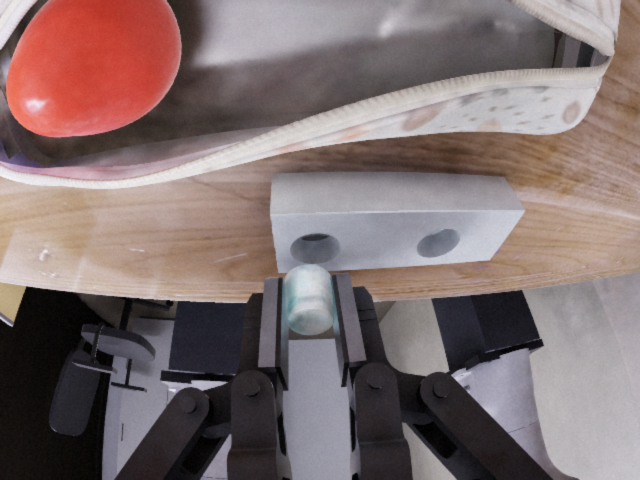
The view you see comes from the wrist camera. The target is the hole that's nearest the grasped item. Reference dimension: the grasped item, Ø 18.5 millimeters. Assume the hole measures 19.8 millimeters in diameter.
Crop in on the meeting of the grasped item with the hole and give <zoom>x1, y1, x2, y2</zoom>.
<zoom>240, 200, 400, 360</zoom>
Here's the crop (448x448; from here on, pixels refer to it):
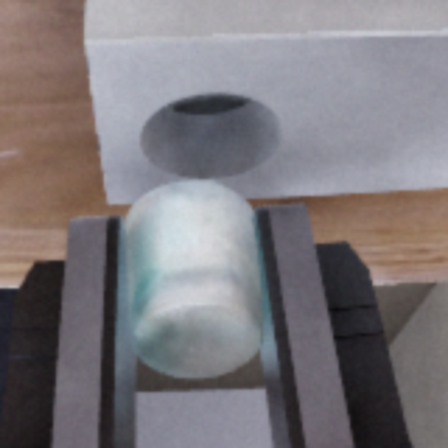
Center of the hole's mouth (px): [211, 139]
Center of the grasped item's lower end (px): [190, 229]
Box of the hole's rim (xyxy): [139, 93, 282, 179]
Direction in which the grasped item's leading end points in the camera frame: [-0.08, -0.61, 0.79]

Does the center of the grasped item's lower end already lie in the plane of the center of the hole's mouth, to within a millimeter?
No
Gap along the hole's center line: 9.5 mm
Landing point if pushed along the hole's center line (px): [186, 172]
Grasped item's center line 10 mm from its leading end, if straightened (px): [194, 294]

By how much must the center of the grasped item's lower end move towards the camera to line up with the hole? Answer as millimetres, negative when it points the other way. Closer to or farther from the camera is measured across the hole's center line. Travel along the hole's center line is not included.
7.9

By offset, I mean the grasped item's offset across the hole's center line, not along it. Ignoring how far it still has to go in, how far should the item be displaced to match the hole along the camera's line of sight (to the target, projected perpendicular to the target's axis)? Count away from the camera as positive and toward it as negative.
-7.9 mm

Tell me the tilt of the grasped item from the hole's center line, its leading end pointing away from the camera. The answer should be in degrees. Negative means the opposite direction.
14
